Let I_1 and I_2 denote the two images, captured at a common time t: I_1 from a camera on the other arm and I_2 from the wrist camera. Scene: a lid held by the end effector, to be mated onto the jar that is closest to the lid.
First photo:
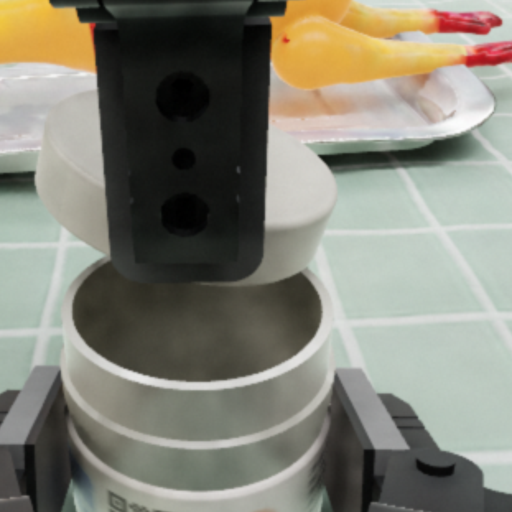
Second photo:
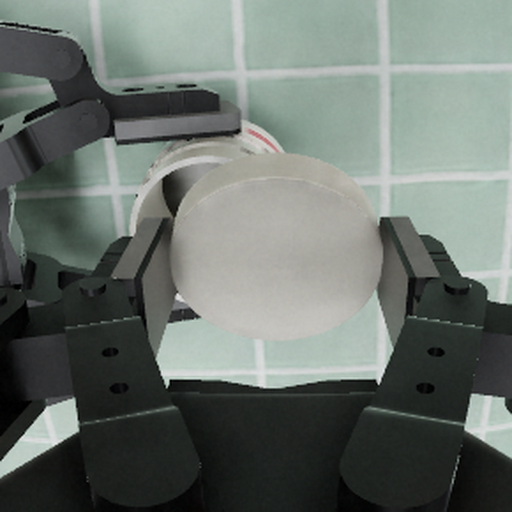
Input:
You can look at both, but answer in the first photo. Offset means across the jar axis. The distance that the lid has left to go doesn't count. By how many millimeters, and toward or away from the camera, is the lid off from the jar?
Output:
18 mm away from the camera.

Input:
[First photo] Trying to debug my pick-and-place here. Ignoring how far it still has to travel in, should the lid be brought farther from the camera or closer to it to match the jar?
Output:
Closer

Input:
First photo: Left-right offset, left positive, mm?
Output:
3 mm

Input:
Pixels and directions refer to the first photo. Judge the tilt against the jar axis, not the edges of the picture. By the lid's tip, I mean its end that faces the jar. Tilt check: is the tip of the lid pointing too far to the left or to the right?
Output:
left

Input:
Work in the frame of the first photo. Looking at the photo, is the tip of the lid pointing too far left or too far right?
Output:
It's pointing too far left.

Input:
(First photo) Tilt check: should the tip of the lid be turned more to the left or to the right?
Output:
right
